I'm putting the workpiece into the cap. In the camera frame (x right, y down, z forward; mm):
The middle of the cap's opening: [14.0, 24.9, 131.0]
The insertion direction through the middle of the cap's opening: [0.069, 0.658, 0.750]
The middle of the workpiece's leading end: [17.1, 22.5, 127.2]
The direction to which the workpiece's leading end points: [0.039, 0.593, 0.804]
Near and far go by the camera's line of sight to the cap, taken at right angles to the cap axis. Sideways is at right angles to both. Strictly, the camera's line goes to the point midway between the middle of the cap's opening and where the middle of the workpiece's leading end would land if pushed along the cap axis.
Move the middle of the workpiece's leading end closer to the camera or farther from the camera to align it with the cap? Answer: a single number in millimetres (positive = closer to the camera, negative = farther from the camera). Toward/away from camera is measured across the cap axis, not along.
-0.2
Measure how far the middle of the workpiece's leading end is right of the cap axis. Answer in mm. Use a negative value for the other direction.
3.4
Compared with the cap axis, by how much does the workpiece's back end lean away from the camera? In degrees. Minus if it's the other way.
-5
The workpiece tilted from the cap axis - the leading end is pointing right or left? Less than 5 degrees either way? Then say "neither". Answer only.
neither
